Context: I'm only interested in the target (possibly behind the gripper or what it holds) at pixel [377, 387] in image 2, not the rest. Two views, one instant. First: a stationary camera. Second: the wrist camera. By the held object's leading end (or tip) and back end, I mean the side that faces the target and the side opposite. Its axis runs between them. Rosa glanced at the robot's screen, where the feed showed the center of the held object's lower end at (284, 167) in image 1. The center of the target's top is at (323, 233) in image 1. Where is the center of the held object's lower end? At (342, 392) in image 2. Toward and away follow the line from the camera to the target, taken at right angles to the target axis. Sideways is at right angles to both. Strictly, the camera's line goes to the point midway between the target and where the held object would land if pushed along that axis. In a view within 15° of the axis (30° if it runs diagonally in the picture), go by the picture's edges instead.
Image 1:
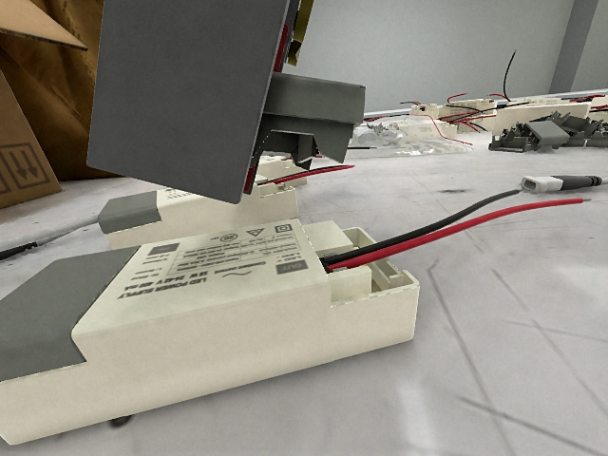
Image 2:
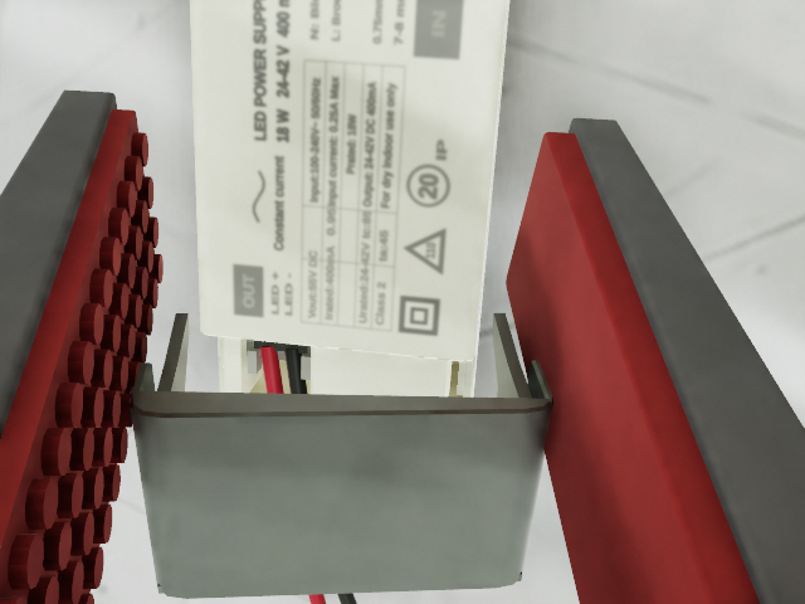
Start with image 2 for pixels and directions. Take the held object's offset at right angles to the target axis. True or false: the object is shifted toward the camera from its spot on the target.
True

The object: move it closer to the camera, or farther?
Farther

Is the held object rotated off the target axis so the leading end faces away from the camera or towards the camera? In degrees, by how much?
towards, 7.2 degrees

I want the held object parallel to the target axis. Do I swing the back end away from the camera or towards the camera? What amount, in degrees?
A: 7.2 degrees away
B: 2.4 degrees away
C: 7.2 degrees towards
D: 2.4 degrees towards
C

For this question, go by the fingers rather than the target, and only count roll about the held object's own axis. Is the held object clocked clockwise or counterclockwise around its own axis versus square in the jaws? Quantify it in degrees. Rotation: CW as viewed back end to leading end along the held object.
counterclockwise, 2.0 degrees

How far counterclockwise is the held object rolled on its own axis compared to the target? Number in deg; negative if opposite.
-1.0

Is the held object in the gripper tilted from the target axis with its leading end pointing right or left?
left

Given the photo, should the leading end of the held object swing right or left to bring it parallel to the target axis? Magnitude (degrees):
right, 15.9 degrees
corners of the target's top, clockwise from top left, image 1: (298, 225), (332, 219), (354, 243), (312, 251)
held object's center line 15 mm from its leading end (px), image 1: (287, 111)
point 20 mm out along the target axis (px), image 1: (319, 173)
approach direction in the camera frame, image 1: [0.09, 0.91, 0.41]
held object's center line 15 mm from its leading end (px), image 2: (345, 485)
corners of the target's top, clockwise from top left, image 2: (310, 340), (448, 353), (443, 434), (310, 420)
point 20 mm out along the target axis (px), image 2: (351, 457)
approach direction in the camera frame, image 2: [0.13, -0.33, 0.93]
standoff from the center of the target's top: 23.1 mm
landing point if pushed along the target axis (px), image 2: (374, 321)
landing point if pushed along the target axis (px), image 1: (293, 240)

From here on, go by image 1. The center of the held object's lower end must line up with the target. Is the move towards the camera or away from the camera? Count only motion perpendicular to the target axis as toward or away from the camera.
away

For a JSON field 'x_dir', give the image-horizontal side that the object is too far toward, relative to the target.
left

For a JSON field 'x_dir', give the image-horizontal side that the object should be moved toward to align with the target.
right
